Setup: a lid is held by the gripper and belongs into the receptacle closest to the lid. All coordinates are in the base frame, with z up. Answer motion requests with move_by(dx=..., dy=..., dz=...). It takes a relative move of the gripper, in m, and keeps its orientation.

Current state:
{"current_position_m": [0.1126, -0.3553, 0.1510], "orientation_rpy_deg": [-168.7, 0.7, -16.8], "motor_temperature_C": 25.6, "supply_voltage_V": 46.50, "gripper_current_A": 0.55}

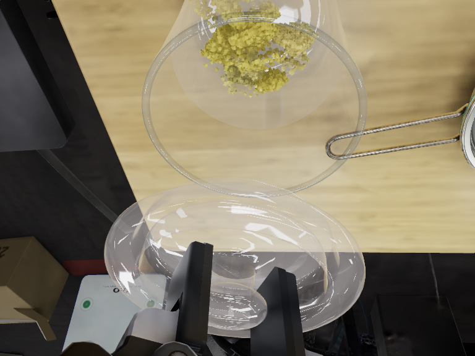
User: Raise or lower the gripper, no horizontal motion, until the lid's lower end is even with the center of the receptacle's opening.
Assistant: move_by(dx=0.0000, dy=0.0000, dz=-0.0357)
